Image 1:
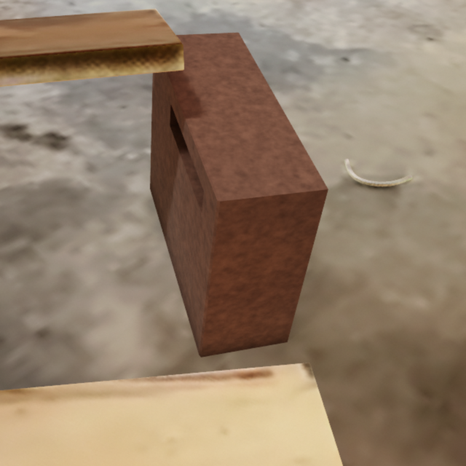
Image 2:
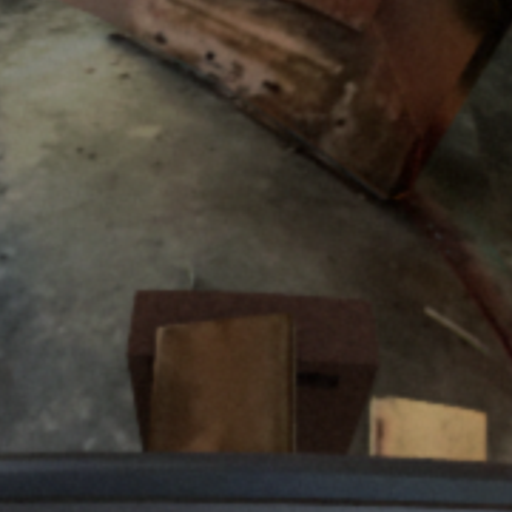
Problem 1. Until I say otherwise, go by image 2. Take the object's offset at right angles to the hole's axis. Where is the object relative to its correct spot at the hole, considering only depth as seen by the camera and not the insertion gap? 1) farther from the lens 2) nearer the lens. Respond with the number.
2
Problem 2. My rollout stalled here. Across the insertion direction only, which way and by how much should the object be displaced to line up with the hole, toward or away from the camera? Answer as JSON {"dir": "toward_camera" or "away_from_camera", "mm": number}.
{"dir": "away_from_camera", "mm": 31.8}
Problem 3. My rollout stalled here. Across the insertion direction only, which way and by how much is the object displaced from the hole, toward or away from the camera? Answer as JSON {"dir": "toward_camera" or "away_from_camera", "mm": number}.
{"dir": "toward_camera", "mm": 31.8}
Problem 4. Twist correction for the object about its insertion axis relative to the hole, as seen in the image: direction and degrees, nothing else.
clockwise 14°
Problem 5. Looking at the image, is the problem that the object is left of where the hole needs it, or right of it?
It's left of it.
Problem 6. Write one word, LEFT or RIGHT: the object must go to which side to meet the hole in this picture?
RIGHT
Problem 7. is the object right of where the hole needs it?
no
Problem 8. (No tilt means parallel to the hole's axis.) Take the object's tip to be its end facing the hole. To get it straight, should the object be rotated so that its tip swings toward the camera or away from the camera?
Away from the camera
